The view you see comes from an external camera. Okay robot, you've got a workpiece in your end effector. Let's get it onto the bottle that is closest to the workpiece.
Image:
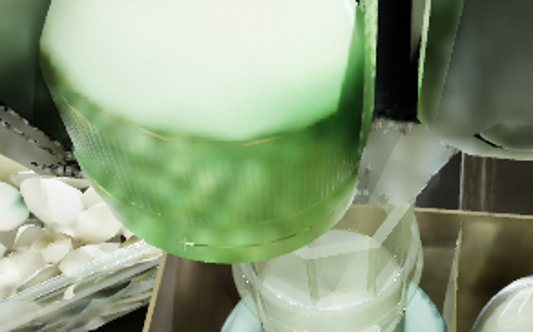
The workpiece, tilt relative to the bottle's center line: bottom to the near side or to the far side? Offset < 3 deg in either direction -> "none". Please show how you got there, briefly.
If it were straight, the workpiece would be seen about 37° from end-on
It's seen about 37° from end-on
Its back end leans 37 - 37 = 0°
Final answer: none

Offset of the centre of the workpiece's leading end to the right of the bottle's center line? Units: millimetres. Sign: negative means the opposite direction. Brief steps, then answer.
Bottom at (236,158), bottle at (326,182)
Gap along the axis ≈ 6.6 mm
Pushed straight on, it lands at (245,192)
Its miss has a component of 81.5 px left
Scale that way ≈ 9.27 px/mm
Offset = 81.5 / 9.27 = 8.8 mm
Final answer: -8.8

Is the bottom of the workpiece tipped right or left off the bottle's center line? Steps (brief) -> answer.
Bottom at (236,158)
10 mm back along its center line: (227,91)
If it were straight, that would be at (219,92)
The difference has a component of 8.3 px right
At about 12.12 px/mm, that's 8.3 / 12.12 = 0.7 mm
Its back end leans asin(0.7 / 10) = 4° that way, so its bottom points left
Final answer: left

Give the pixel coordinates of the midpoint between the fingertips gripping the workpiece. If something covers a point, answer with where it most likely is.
(248,103)
